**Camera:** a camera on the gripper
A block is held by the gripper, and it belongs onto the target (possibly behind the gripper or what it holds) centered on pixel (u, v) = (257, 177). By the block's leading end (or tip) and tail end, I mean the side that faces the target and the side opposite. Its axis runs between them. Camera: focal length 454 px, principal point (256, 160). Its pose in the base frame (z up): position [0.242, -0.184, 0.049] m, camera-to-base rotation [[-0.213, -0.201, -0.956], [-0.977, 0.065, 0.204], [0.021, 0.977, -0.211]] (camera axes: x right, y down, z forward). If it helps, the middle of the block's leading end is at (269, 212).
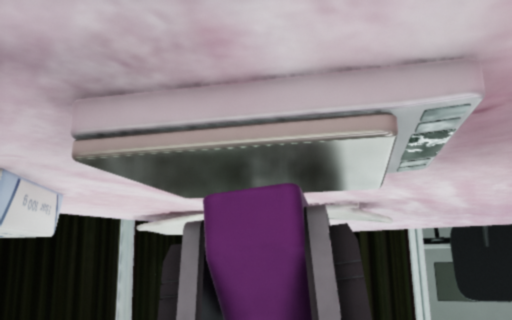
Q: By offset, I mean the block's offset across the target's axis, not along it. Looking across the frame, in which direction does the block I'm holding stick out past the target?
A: To the right.
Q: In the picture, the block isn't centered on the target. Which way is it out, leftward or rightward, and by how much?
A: Rightward, 3.8 mm
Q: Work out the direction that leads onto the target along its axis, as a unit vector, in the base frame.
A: [0.00, 0.00, -1.00]
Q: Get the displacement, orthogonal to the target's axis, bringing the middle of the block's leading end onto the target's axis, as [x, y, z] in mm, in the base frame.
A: [-15.6, 6.9, 0.0]
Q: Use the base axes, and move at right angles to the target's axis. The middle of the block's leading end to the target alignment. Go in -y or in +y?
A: +y
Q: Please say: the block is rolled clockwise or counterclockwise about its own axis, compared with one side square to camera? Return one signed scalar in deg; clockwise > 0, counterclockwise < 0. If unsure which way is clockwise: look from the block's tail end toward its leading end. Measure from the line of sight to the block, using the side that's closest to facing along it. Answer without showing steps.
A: -9
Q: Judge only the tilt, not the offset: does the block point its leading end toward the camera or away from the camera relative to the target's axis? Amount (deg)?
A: Away, 7 degrees
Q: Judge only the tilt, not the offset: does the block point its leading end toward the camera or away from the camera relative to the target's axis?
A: Away
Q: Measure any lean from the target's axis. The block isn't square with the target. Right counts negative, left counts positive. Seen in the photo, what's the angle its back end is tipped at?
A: -4°
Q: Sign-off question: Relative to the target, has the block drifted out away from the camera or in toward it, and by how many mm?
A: In toward the camera, 16.7 mm
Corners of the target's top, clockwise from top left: (62, 158), (402, 133), (382, 189), (185, 199)
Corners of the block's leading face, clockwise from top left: (198, 195), (298, 180), (318, 224), (250, 232)
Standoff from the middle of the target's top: 14.7 mm
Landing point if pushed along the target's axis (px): (267, 168)
